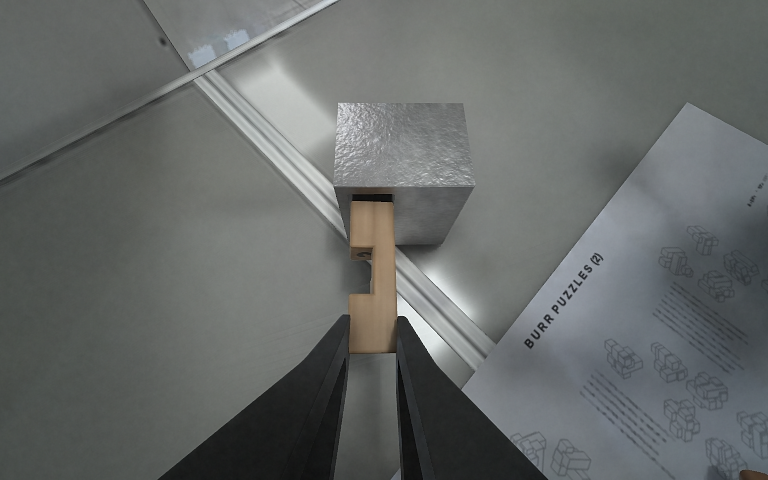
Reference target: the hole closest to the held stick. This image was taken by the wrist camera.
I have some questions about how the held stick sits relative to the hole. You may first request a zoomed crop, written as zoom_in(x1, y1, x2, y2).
zoom_in(230, 70, 470, 310)
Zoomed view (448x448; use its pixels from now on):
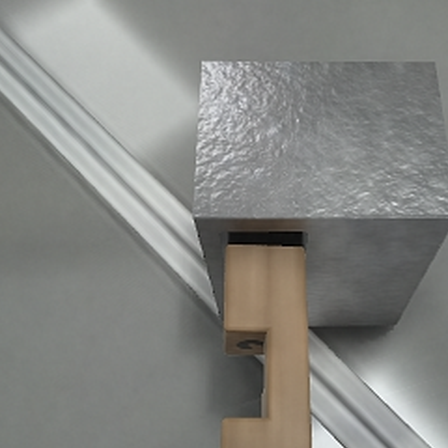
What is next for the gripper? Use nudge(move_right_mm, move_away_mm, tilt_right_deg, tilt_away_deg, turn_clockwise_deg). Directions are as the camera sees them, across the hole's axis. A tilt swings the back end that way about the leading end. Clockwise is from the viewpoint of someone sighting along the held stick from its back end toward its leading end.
nudge(0.3, -0.4, 0, -1, -6)
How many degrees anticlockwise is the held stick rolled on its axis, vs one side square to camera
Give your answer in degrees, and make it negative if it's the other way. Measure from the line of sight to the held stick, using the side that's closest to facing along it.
-4.2
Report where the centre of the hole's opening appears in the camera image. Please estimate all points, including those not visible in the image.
[264, 253]
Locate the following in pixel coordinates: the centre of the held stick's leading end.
[263, 262]
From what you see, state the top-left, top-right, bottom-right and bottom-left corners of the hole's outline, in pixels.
[218, 231], [308, 231], [304, 271], [226, 272]
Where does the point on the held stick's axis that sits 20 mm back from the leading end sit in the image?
[263, 338]
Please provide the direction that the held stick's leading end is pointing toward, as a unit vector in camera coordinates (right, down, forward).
[-0.02, -0.93, 0.36]
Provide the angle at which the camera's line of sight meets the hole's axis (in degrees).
61.3
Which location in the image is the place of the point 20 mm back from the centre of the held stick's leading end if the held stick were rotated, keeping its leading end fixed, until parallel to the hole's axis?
[262, 337]
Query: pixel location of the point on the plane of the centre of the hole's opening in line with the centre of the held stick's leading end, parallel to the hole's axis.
[263, 254]
